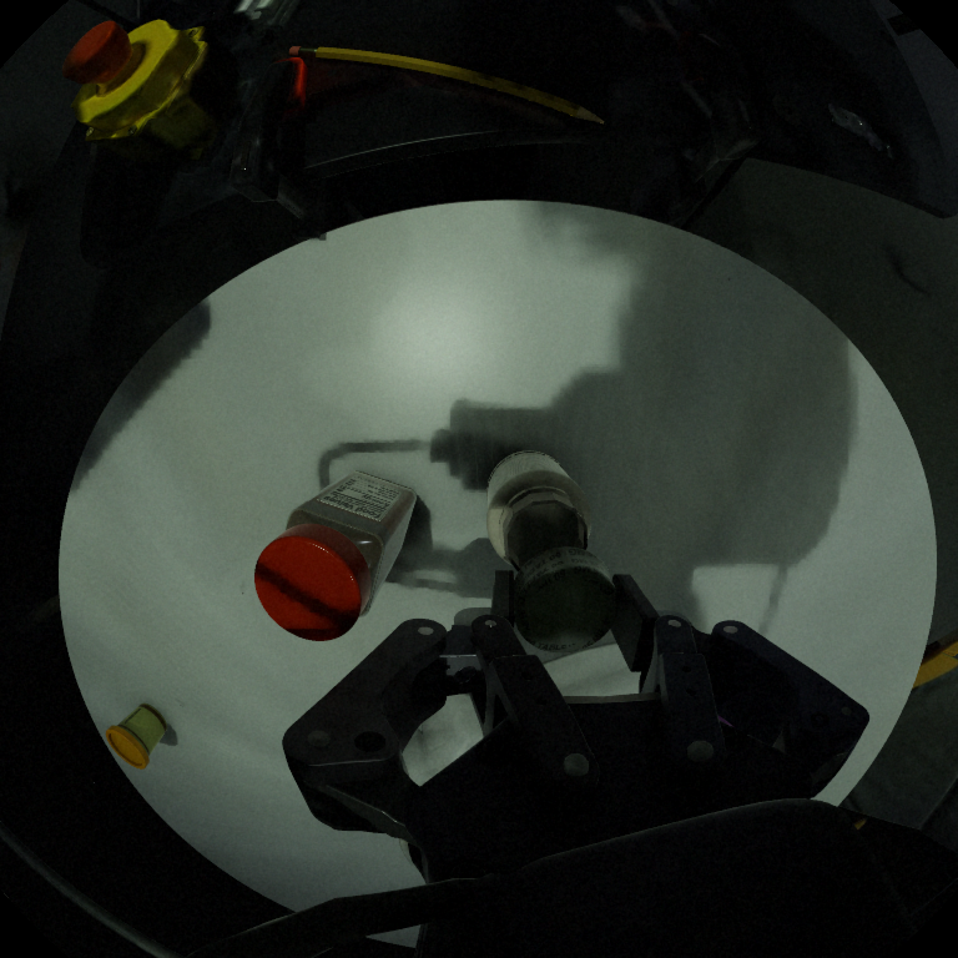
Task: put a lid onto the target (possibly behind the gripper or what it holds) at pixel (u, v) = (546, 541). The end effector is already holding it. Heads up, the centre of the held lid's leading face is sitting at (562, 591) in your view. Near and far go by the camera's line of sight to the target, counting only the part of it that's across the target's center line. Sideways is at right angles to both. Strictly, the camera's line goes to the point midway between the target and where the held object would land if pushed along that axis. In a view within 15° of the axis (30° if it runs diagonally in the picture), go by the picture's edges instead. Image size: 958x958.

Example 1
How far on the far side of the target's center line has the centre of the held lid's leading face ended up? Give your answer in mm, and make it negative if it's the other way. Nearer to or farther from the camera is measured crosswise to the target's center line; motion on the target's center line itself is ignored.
+19.7
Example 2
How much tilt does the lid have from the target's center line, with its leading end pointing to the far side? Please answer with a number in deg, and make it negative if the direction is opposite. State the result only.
-4.4
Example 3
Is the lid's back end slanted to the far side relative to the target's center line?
Yes
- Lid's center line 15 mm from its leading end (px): (567, 613)
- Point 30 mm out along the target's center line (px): (557, 573)
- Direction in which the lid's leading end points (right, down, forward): [0.04, -0.30, 0.95]
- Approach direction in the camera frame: [0.02, -0.21, 0.98]
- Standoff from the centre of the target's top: 7.1 mm
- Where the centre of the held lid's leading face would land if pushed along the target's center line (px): (559, 583)
